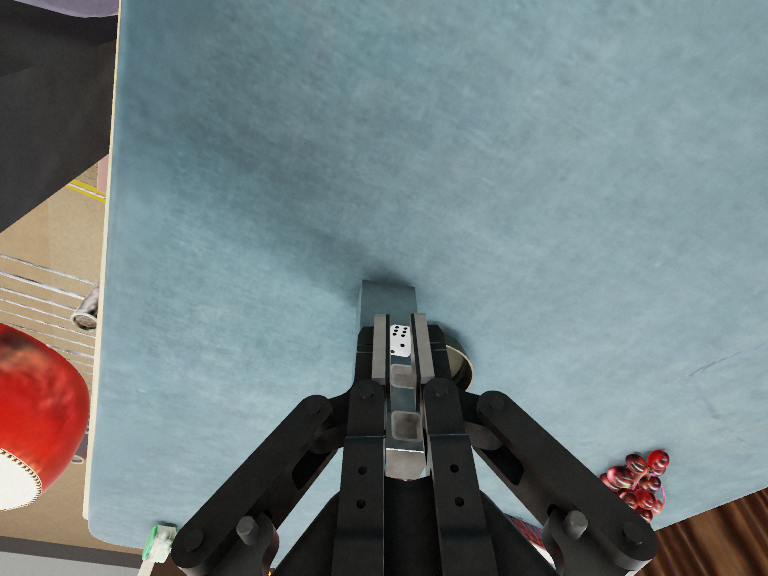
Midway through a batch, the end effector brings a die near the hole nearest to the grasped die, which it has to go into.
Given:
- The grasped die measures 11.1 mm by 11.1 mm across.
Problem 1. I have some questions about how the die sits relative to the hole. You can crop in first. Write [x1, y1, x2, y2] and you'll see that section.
[340, 320, 450, 430]
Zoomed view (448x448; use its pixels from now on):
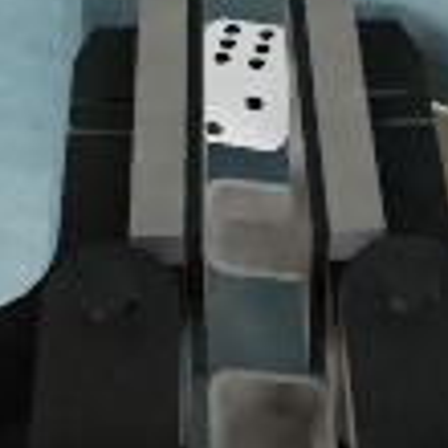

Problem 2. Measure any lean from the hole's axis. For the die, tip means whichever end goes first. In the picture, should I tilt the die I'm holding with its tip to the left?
Yes

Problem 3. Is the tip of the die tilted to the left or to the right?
The tip is tilted to the right.

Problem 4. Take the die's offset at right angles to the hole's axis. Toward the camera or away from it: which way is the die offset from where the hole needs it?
Toward

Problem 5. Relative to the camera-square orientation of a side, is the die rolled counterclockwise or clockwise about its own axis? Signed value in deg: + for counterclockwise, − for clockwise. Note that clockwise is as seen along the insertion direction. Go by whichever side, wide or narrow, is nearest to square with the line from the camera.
-14

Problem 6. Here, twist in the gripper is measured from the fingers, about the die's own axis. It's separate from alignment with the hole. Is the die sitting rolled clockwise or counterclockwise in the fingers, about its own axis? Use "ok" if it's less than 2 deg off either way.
clockwise

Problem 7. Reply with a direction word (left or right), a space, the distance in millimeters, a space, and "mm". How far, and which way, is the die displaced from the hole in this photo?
left 6 mm

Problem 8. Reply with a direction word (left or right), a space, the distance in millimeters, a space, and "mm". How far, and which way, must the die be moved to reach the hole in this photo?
right 6 mm

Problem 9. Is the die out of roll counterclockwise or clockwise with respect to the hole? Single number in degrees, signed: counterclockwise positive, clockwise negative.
-16

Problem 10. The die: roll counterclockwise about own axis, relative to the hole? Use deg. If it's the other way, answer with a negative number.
-16

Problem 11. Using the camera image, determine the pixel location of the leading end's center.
[246, 120]

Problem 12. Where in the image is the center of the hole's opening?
[262, 228]

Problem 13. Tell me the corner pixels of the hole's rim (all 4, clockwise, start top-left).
[212, 183], [307, 194], [314, 275], [214, 264]

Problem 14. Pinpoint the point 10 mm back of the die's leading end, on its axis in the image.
[245, 53]

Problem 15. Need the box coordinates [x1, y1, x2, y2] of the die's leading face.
[189, 83, 300, 159]

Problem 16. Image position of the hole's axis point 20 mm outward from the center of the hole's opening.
[299, 124]

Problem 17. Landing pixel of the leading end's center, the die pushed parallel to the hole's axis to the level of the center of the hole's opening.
[207, 237]
